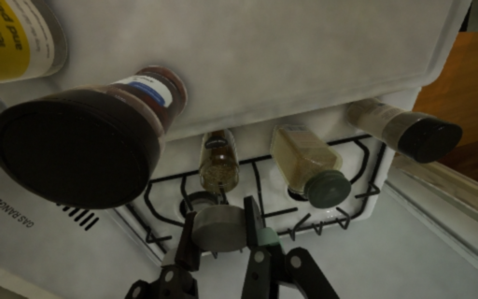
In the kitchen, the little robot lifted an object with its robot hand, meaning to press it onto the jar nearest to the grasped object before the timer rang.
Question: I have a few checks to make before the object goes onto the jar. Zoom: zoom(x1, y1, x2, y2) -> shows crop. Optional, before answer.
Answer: zoom(180, 130, 300, 250)
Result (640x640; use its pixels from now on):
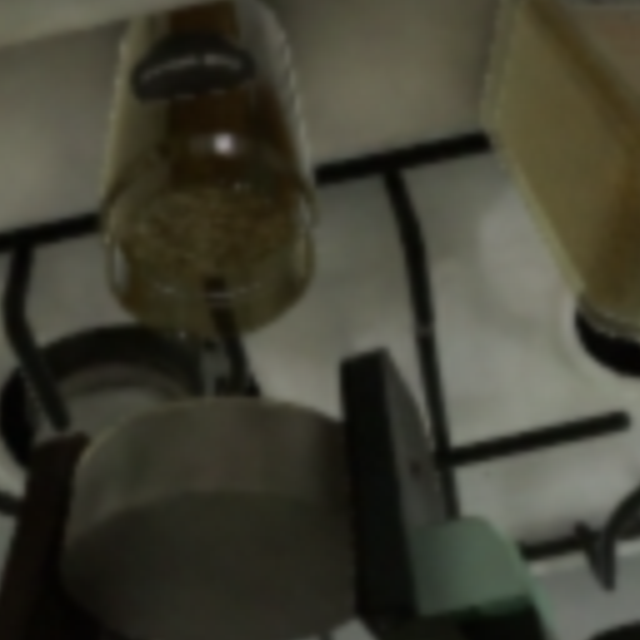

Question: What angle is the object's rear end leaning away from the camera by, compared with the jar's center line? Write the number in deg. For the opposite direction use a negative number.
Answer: 5

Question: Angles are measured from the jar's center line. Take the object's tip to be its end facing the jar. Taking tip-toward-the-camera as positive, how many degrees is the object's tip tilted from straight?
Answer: 5 degrees

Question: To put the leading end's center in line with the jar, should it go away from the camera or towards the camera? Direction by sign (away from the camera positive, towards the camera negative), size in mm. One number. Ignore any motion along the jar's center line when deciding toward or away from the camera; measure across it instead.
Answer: -4.4

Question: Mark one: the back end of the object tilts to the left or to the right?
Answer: left

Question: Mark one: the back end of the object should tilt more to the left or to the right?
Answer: right

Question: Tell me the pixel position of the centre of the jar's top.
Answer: (211, 266)

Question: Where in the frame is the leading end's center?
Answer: (231, 487)

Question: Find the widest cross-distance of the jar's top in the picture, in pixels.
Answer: 212

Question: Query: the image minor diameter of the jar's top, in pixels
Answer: 158

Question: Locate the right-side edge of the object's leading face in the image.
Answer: (385, 485)

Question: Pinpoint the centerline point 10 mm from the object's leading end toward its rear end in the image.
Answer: (229, 555)

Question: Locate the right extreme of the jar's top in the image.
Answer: (317, 260)

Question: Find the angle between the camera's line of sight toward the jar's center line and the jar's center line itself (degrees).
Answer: 41

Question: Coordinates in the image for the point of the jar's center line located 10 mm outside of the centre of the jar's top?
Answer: (213, 304)

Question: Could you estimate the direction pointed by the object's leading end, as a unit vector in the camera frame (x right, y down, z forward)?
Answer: [-0.04, -0.59, 0.81]

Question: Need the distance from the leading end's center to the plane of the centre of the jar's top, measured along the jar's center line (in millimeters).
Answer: 44.0

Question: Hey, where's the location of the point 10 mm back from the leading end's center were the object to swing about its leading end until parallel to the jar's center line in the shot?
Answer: (234, 551)

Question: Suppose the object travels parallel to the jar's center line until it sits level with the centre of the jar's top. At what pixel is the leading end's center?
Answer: (222, 283)

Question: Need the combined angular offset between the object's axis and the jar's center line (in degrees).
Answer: 7
